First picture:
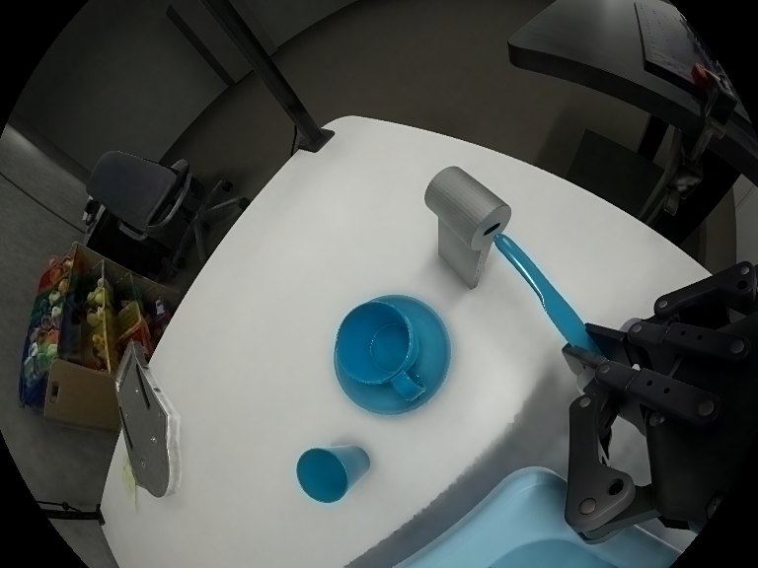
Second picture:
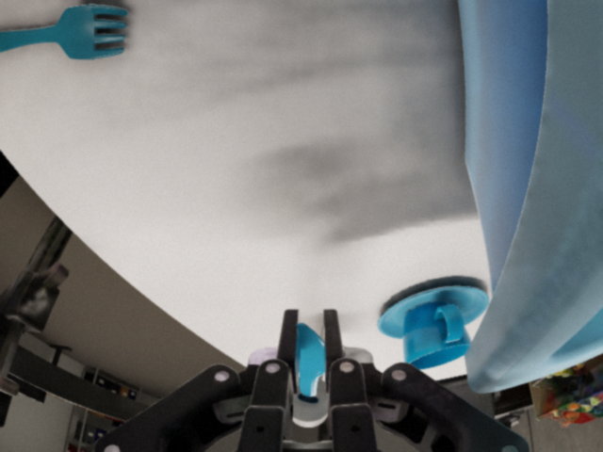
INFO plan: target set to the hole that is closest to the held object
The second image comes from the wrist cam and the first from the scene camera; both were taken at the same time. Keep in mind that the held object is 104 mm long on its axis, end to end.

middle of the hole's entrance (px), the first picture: [492, 229]
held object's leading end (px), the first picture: [495, 234]
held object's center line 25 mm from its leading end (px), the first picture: [523, 264]
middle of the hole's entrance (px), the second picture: [308, 398]
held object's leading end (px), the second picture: [308, 395]
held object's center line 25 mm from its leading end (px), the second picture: [308, 384]
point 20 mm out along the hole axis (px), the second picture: [307, 393]
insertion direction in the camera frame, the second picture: [0.03, 0.68, 0.74]
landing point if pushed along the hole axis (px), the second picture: [308, 396]
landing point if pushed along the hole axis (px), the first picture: [491, 230]
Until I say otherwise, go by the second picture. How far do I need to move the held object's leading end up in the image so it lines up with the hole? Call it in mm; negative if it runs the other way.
-1.8
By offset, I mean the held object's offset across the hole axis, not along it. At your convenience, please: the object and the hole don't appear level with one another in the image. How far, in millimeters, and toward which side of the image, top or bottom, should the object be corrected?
Toward the bottom, 1.8 mm
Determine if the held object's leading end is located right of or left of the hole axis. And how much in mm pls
0.3 mm right
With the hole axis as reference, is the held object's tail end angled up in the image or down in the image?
up
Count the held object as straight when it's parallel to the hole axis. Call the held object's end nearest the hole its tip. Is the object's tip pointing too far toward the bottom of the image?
Yes
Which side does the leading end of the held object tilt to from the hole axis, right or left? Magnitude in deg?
1° left
